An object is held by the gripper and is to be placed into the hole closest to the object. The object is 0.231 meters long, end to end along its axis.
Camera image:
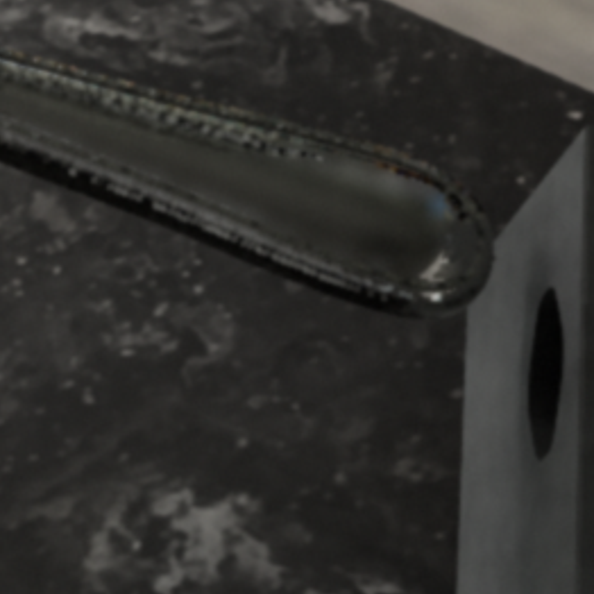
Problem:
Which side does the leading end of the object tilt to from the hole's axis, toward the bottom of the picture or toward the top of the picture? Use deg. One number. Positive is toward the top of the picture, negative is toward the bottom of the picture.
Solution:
-6
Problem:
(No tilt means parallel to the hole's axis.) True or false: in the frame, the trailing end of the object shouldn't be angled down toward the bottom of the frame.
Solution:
False
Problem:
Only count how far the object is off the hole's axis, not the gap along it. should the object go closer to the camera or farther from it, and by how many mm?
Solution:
closer to the camera, 11 mm
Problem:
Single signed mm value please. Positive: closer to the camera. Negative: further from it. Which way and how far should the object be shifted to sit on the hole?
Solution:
11
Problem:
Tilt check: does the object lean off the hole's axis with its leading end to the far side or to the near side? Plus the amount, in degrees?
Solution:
4 degrees to the far side
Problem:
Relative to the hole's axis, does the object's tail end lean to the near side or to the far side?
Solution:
Near side
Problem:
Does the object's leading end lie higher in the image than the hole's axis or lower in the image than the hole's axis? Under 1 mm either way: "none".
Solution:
Higher
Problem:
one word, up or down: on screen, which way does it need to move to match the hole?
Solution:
down
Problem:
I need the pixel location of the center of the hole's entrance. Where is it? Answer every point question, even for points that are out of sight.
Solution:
[545, 373]
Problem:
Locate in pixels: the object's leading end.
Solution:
[489, 263]
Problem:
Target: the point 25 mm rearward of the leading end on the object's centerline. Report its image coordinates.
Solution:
[308, 204]
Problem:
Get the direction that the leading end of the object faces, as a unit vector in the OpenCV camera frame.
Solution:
[0.91, 0.29, 0.31]
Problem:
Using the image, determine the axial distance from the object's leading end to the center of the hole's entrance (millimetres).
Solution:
6
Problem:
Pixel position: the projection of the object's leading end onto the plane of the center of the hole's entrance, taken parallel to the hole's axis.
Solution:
[537, 273]
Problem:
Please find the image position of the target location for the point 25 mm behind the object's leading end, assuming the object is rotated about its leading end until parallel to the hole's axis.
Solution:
[299, 225]
